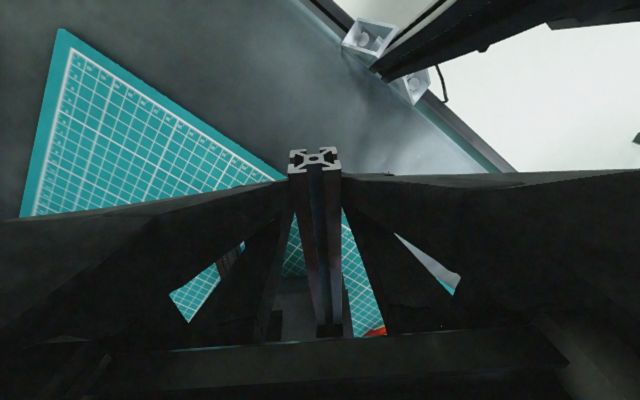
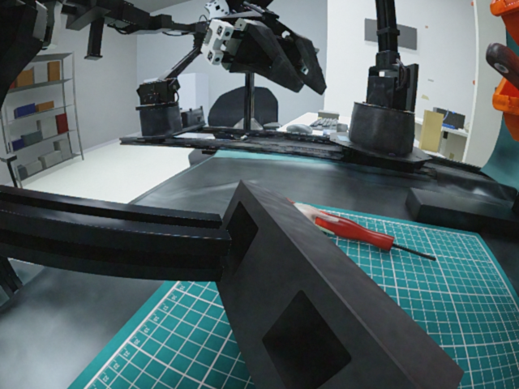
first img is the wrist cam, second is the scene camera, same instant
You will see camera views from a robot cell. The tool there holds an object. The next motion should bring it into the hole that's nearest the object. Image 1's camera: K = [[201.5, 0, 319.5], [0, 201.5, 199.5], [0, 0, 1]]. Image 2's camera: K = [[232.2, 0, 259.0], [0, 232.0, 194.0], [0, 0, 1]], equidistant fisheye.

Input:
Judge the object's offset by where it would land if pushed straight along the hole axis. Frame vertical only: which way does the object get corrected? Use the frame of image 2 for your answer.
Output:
Toward the top
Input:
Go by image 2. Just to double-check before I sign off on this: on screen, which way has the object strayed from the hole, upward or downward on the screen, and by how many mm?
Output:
Downward, 5.3 mm
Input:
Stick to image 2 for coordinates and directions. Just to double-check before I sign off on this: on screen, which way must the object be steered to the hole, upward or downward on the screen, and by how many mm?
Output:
Upward, 5.3 mm
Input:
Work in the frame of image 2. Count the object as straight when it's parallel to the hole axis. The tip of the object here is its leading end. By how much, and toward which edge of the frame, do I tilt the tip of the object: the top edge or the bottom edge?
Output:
8° toward the bottom edge
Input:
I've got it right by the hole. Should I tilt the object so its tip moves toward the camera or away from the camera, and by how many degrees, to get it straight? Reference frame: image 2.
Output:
Tip away from the camera, 6°
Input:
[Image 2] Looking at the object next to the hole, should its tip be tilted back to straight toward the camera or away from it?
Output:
Its tip should be tilted back away from the camera.
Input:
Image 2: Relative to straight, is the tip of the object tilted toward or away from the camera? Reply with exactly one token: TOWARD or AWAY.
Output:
TOWARD
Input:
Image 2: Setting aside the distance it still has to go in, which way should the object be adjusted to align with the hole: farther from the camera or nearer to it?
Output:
Nearer
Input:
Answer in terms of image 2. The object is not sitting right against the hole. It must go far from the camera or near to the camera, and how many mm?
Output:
Near to the camera, by 3.7 mm.
